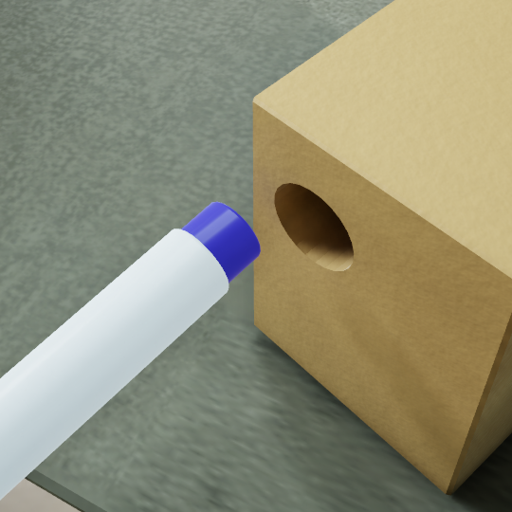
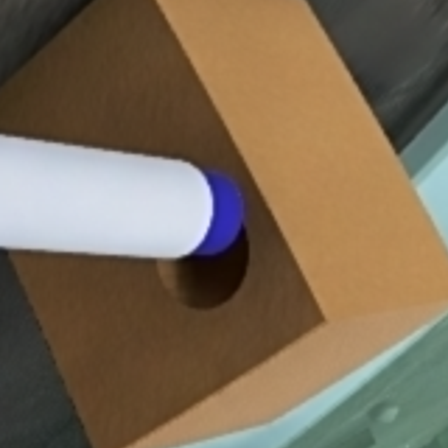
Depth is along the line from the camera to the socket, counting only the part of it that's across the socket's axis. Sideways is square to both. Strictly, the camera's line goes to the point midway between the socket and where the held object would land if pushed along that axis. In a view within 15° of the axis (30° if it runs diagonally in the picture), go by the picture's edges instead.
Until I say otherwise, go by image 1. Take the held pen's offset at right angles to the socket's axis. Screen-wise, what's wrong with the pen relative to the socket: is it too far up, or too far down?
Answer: It's too far up on the screen.
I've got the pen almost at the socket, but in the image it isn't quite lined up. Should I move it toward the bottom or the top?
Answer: bottom
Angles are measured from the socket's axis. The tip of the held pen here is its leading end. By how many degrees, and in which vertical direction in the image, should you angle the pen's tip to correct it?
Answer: 4° down
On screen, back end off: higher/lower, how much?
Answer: Lower, 4°
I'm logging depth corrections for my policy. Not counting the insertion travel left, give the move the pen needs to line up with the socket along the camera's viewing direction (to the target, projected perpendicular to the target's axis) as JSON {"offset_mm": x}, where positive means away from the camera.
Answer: {"offset_mm": -5}
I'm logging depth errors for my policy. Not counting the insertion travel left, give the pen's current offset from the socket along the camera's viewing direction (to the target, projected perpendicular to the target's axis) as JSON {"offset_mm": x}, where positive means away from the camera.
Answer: {"offset_mm": 5}
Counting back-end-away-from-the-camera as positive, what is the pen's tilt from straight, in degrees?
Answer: 5 degrees
